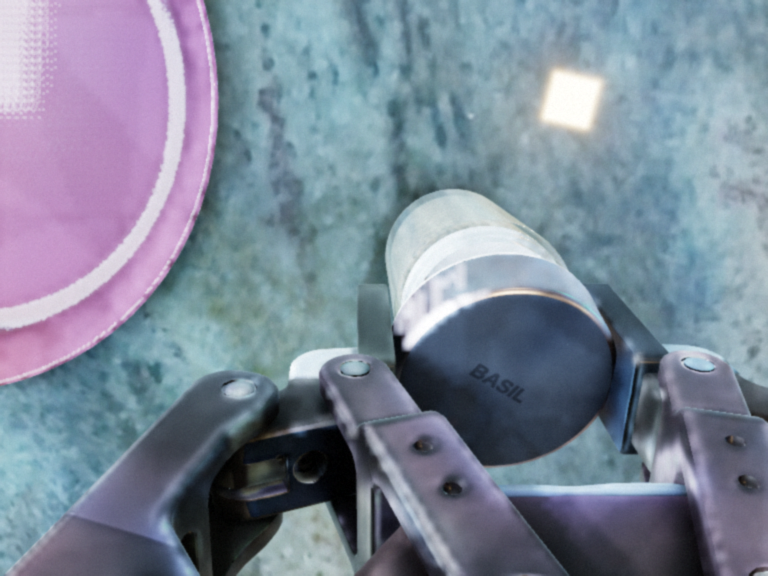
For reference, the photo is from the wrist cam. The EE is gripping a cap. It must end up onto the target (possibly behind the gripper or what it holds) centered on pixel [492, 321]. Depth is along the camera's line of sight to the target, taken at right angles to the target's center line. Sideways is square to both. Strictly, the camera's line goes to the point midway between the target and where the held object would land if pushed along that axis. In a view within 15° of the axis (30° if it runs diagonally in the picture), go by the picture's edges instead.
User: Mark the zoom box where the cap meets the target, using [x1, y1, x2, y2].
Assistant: [400, 220, 710, 530]
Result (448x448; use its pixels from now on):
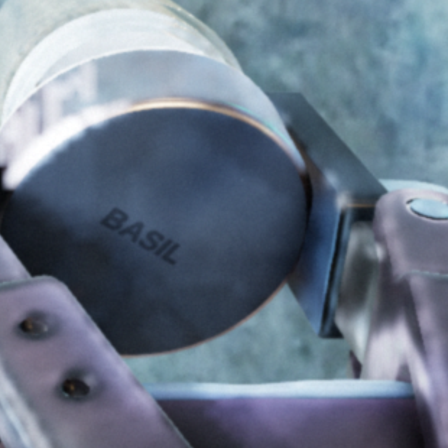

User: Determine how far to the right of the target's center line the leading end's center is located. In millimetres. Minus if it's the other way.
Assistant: -2.3

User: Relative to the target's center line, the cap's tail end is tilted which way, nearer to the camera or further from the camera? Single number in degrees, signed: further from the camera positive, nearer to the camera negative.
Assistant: 17

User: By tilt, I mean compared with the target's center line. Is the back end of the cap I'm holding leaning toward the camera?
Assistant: No.
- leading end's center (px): (133, 180)
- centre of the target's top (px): (133, 146)
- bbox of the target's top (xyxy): [6, 22, 258, 263]
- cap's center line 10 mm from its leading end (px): (149, 222)
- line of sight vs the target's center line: 19°
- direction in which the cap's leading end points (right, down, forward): [-0.09, -0.51, 0.85]
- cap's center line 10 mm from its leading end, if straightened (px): (145, 203)
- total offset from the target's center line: 2.4 mm
